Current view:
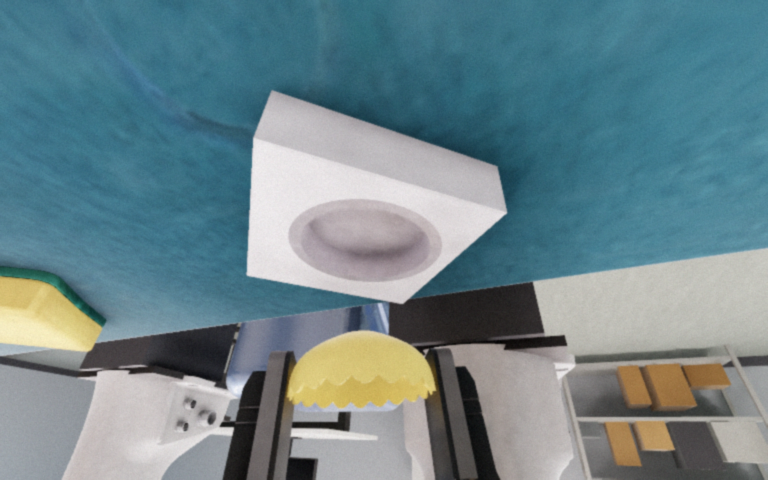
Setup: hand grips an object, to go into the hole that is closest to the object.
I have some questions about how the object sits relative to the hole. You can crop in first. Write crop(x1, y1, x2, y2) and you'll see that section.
crop(210, 140, 550, 480)
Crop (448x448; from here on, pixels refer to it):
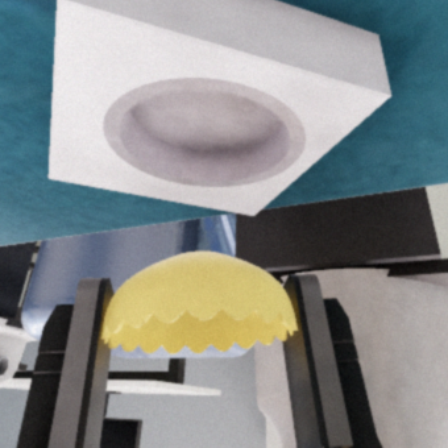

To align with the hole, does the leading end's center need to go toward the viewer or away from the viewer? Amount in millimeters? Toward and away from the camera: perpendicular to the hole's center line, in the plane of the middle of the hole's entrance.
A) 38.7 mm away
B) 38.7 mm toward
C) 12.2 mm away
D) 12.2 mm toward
D

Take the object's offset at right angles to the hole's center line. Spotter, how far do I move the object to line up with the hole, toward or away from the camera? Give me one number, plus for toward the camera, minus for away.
+12.2 mm

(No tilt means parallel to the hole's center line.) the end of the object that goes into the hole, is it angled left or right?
left

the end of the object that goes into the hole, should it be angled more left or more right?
right
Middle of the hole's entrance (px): (205, 142)
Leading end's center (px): (198, 260)
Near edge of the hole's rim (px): (208, 89)
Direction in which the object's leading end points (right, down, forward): [-0.06, -0.83, 0.56]
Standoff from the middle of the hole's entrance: 30.5 mm
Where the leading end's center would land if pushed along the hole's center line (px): (206, 163)
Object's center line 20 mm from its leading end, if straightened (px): (192, 340)
